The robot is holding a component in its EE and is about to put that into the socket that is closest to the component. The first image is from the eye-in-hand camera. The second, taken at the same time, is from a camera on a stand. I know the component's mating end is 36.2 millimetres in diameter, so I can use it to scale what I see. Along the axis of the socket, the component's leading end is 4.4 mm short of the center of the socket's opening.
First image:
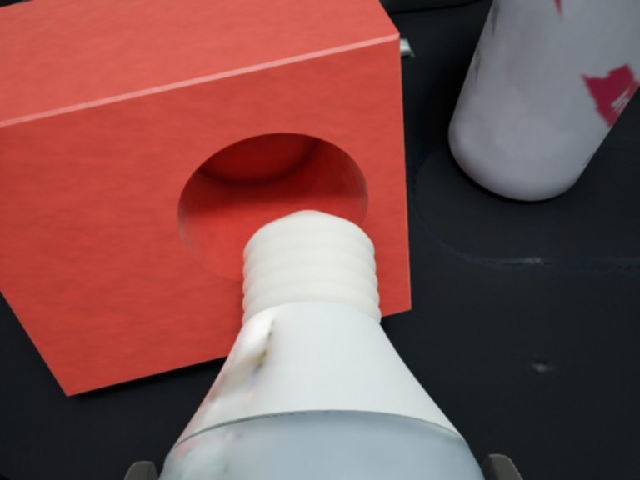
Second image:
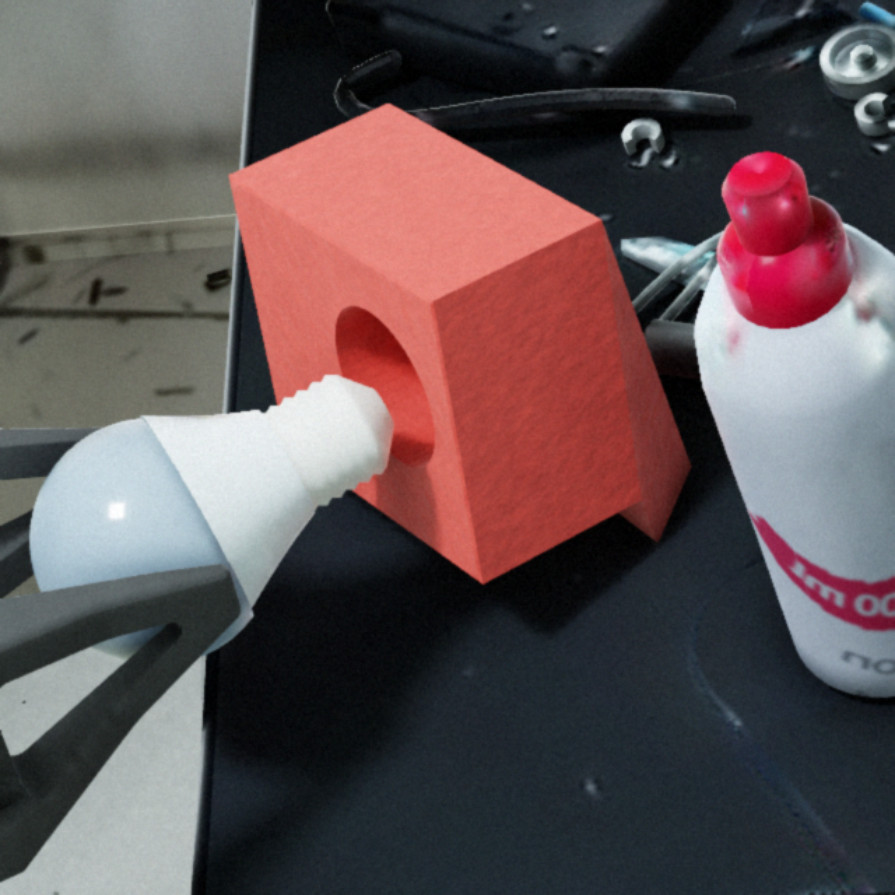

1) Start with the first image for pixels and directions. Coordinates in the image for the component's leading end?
[307, 224]

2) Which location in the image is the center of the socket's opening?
[274, 214]

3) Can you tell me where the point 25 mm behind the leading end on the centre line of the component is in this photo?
[312, 334]

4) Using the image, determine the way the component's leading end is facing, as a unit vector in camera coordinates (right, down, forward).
[-0.05, -0.83, 0.56]

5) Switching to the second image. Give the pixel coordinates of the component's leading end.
[383, 407]

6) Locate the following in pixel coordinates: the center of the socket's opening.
[384, 387]

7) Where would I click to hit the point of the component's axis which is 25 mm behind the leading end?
[288, 461]

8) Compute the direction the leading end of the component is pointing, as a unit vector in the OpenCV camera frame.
[0.86, -0.49, 0.14]

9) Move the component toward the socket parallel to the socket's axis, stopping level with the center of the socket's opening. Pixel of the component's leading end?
[399, 400]

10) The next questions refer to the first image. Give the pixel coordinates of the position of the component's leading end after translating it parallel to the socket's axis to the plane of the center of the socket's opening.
[303, 210]

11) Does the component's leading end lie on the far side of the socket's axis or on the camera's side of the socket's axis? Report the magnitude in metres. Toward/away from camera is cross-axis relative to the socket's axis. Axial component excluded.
0.0013 m to the far side

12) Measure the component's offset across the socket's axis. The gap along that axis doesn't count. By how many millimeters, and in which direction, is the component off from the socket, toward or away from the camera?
1.3 mm away from the camera

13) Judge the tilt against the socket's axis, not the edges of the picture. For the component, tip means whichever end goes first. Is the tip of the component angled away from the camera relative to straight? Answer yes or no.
no

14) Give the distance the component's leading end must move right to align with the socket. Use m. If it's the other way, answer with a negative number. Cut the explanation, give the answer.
-0.0059

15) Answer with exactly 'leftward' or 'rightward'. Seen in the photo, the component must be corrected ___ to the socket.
leftward

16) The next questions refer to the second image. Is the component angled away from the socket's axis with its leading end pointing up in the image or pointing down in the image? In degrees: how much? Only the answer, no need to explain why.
3° up

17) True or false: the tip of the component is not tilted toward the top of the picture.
False
